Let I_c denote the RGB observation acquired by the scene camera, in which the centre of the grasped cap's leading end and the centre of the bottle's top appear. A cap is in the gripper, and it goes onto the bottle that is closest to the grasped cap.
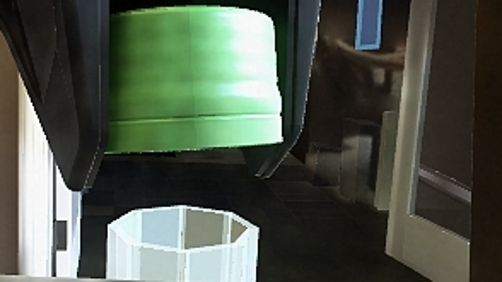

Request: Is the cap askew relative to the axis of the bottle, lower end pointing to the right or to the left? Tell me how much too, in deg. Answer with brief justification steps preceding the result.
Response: Lower end at [186, 147]
10 mm back along its center line: [182, 72]
If it were straight, that would be at [189, 72]
The difference has a component of 7.1 px to the left
At about 7.56 px/mm, that's 7.1 / 7.56 = 0.9 mm
Its upper end leans asin(0.9 / 10) = 5° that way, so its lower end points to the right
So: right, 5°
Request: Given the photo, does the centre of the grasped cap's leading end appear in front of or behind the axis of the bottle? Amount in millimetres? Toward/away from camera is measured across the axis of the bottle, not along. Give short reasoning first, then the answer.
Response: Lower end at [186, 147], bottle at [184, 226]
Gap along the axis ≈ 11.2 mm
Pushed straight on, it lands at [183, 227]
Its miss has a component of 0.5 px toward the viewer
Scale that way ≈ 2.3 px/mm
Offset = 0.5 / 2.3 = 0.2 mm
So: in front, 0.2 mm
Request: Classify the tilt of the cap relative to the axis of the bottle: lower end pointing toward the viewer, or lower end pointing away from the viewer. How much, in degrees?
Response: toward, 9°
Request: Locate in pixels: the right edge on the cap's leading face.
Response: [281, 142]
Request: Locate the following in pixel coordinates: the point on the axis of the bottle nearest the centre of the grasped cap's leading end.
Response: [187, 146]
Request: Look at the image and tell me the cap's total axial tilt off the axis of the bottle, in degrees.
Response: 11°
